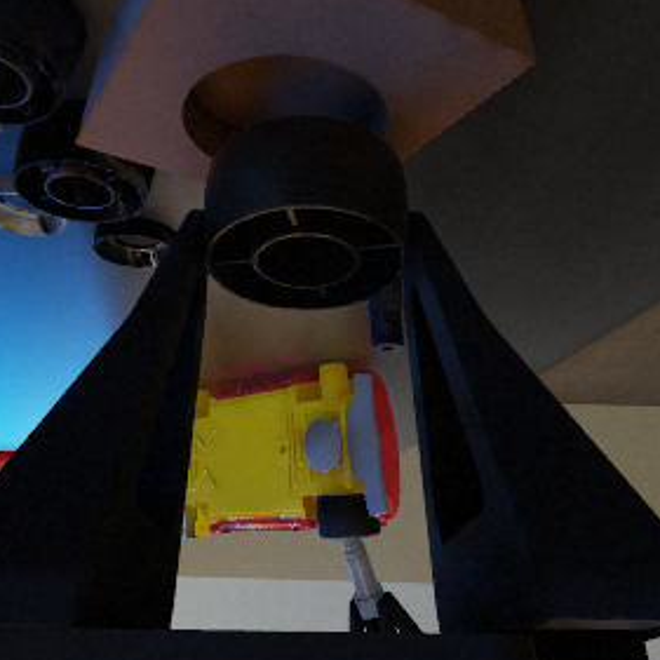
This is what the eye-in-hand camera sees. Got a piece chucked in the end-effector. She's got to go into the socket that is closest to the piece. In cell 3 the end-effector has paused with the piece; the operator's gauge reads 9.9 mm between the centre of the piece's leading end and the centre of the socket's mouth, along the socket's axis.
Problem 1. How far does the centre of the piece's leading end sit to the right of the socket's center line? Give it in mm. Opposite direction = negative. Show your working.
Leading end at [305, 180], socket at [285, 125]
Gap along the axis ≈ 9.9 mm
Pushed straight in, it lands at [305, 146]
Its miss has a component of 21.2 px to the right
Scale that way ≈ 4.08 px/mm
Offset = 21.2 / 4.08 = 5.2 mm
Final answer: 5.2
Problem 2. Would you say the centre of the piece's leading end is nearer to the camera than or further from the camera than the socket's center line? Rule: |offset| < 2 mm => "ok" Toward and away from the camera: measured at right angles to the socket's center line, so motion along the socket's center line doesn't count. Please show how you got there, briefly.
Leading end at [305, 180], socket at [285, 125]
Gap along the axis ≈ 9.9 mm
Pushed straight in, it lands at [305, 146]
Its miss has a component of 21.1 px further from the camera
Scale that way ≈ 2.35 px/mm
Offset = 21.1 / 2.35 = 9.0 mm
Final answer: Further
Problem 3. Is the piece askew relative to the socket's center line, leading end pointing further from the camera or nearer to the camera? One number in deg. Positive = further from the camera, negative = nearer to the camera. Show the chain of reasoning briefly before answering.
Leading end at [305, 180]
20 mm back along its center line: [306, 252]
If it were straight, that would be at [304, 257]
The difference has a component of 4.6 px nearer to the camera
At about 1.88 px/mm, that's 4.6 / 1.88 = 2.4 mm
Its back end leans asin(2.4 / 20) = 7° that way, so its leading end points further from the camera
Final answer: 7
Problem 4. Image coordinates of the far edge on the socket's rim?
[285, 178]
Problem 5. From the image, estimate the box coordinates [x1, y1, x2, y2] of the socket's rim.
[182, 54, 388, 178]
